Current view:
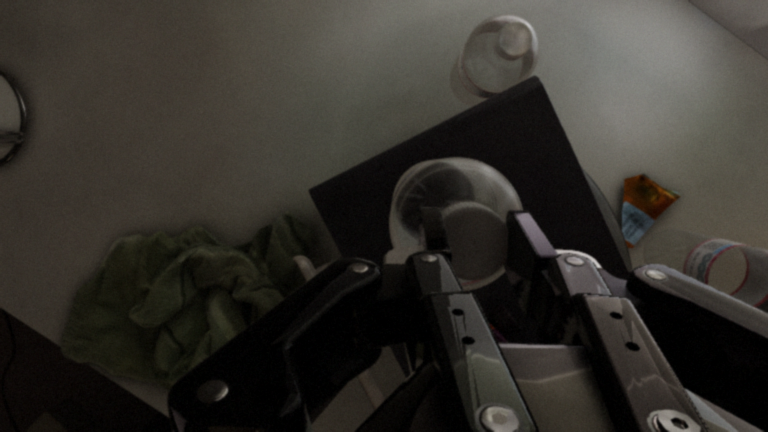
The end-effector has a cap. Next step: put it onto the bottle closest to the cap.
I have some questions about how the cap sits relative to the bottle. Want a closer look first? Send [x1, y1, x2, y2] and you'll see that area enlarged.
[400, 150, 540, 290]
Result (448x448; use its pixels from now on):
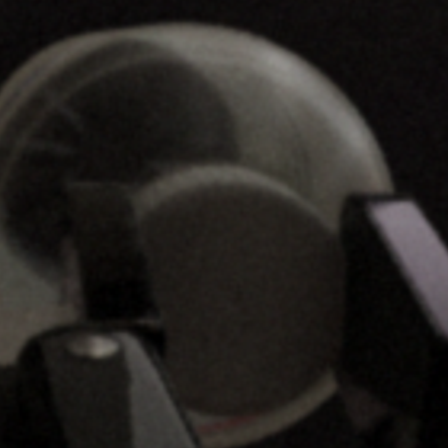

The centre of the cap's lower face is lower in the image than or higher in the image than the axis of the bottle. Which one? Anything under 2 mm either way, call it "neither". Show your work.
Leading end at (215, 281), bottle at (213, 275)
Gap along the axis ≈ 13.4 mm
Pushed straight on, it lands at (199, 263)
Its miss has a component of 11.4 px up in the image
Scale that way ≈ 7.79 px/mm
Offset = 11.4 / 7.79 = 1.5 mm
Final answer: neither

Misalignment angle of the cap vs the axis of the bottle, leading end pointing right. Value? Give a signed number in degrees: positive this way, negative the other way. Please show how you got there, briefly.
Leading end at (215, 281)
10 mm back along its center line: (229, 296)
If it were straight, that would be at (228, 296)
The difference has a component of 0.8 px right
At about 9.04 px/mm, that's 0.8 / 9.04 = 0.1 mm
Its rear end leans asin(0.1 / 10) = 1° that way, so its leading end points left
Final answer: -1
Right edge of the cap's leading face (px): (332, 282)
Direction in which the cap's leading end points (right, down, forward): [0.02, -0.11, 0.99]
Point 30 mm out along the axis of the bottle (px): (253, 321)
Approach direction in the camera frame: [0.03, -0.12, 0.99]
